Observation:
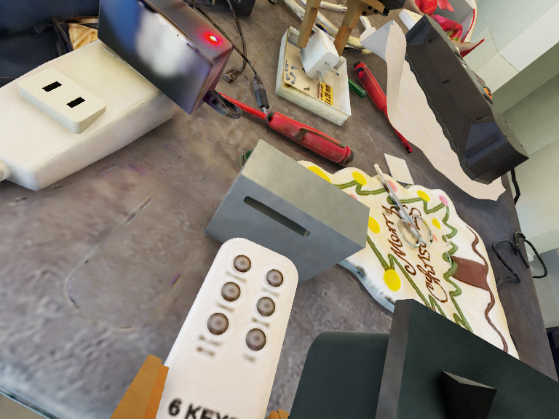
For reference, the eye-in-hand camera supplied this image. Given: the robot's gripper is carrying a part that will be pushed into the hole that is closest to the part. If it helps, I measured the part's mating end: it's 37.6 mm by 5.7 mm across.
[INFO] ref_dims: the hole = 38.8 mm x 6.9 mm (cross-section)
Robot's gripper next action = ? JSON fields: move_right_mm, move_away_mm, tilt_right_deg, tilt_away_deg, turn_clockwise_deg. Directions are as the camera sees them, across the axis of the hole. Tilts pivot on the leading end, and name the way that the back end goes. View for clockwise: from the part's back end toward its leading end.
{"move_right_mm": 0.5, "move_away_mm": 0.3, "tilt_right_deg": -1, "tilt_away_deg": 0, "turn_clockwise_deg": 7}
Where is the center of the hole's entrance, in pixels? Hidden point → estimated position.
[278, 217]
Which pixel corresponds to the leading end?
[264, 249]
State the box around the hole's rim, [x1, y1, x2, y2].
[243, 196, 310, 237]
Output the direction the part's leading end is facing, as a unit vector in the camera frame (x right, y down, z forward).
[0.26, -0.73, 0.63]
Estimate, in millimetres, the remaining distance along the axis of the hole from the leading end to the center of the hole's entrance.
21 mm
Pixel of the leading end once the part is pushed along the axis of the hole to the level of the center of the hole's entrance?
[277, 216]
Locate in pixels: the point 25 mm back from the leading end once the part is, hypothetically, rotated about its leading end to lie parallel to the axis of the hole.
[246, 299]
